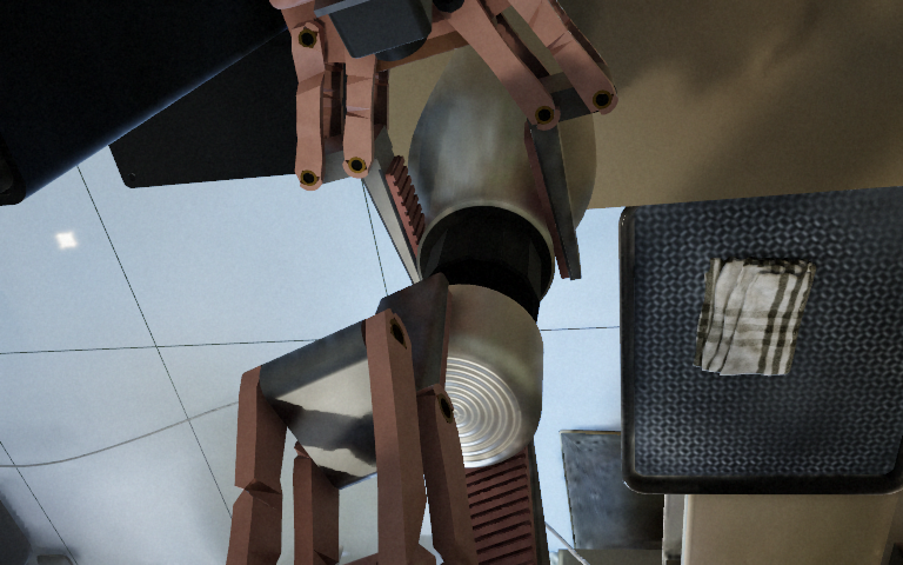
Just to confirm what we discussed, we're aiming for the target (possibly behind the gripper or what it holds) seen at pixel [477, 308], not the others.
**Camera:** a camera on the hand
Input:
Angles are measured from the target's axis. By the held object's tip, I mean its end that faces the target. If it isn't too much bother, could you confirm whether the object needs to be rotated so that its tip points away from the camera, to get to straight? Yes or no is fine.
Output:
Yes

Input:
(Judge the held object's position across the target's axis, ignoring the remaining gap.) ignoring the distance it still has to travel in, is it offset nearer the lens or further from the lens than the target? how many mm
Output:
further from the lens, 2 mm

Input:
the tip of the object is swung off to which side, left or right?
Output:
right

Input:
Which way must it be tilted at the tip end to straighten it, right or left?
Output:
left
